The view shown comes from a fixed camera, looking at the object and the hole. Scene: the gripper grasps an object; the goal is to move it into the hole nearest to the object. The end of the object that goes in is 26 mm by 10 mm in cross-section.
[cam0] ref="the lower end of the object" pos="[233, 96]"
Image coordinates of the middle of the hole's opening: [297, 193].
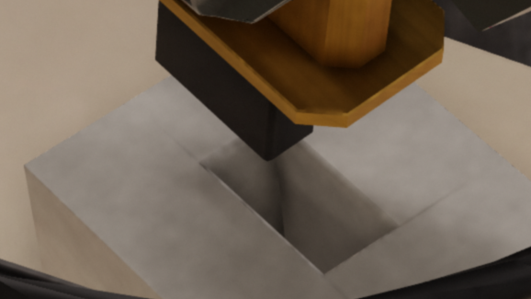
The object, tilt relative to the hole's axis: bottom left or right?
left
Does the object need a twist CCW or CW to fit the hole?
It needs a 4° twist CW.
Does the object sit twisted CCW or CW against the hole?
It sits twisted 4° CCW.
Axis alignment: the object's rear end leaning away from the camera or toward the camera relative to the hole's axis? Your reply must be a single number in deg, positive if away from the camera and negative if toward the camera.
-6
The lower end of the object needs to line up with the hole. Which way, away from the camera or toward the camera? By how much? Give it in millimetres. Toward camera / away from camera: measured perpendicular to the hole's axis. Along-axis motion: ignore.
toward, 3.9 mm
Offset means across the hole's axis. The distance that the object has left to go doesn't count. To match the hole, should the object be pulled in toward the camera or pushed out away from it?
Pulled in
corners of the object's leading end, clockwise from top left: [150, 59], [200, 26], [317, 132], [266, 167]
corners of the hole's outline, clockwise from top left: [200, 161], [272, 116], [396, 226], [323, 273]
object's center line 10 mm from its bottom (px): [236, 53]
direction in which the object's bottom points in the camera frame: [-0.01, 0.58, 0.82]
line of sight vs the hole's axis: 42°
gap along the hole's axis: 18.7 mm
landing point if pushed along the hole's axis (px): [242, 180]
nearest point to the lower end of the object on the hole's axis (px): [289, 109]
